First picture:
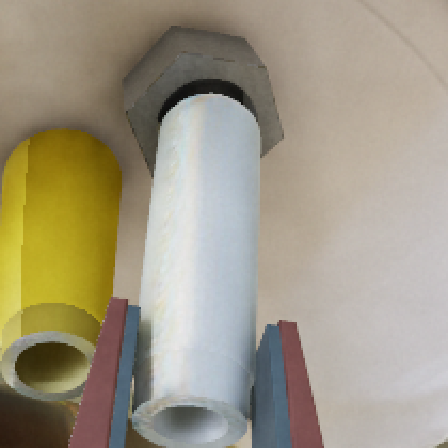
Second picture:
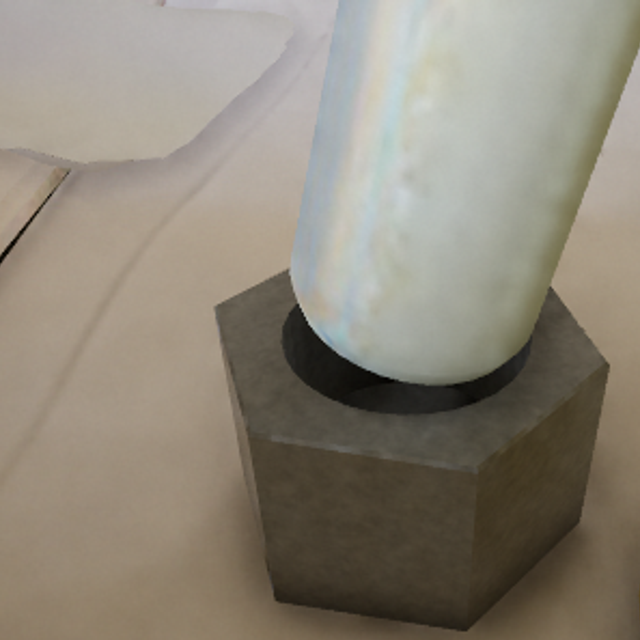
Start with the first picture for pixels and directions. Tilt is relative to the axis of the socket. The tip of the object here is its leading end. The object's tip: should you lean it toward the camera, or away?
away

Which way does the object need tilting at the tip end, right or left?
Left

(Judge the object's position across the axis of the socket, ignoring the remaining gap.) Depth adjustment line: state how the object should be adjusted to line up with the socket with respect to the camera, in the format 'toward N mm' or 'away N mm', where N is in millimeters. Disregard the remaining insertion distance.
toward 0.8 mm

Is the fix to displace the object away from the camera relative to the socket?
No

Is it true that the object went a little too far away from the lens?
Yes
